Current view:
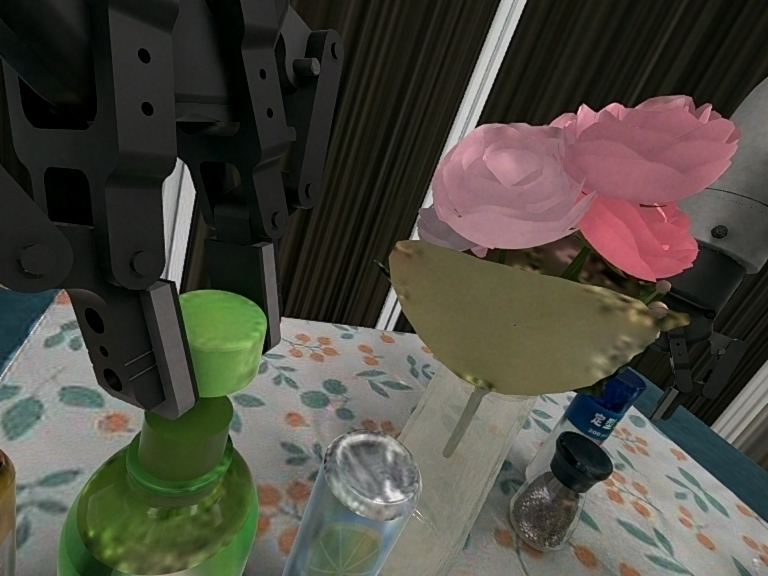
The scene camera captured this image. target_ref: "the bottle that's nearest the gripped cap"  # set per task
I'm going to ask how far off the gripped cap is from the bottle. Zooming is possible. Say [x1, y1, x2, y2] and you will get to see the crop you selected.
[80, 230, 310, 460]
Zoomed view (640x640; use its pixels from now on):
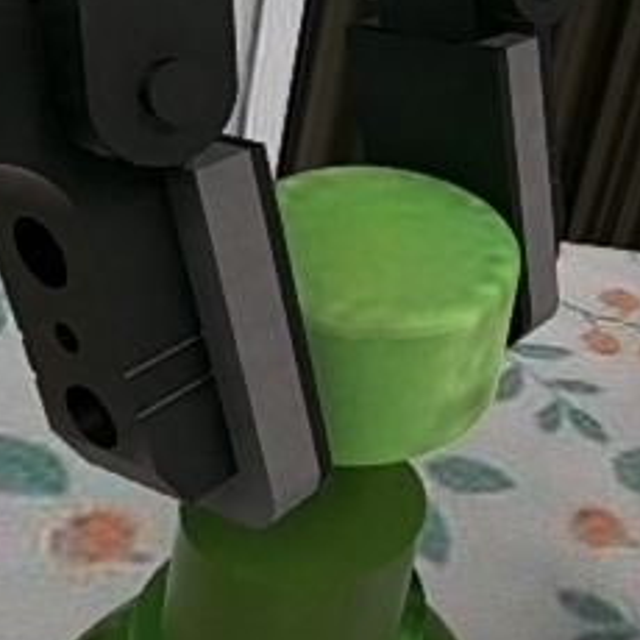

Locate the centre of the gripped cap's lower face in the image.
(361, 368)

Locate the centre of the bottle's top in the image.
(309, 500)

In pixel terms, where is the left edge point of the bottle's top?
(181, 491)

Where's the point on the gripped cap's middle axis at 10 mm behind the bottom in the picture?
(371, 297)

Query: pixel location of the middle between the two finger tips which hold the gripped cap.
(357, 339)

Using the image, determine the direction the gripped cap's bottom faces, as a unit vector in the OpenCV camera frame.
[-0.31, 0.84, 0.46]

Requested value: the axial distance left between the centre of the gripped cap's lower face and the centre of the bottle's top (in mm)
19.1

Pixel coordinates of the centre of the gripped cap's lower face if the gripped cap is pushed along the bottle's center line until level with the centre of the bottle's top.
(333, 499)

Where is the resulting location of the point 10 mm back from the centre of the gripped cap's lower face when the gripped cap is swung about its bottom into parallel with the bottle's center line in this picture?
(377, 293)

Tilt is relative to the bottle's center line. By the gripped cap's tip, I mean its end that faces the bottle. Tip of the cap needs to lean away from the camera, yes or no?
No

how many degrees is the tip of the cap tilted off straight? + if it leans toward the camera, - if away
-5°

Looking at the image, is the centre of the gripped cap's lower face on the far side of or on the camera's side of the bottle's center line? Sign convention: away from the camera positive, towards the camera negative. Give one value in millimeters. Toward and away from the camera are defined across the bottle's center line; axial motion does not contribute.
0.4
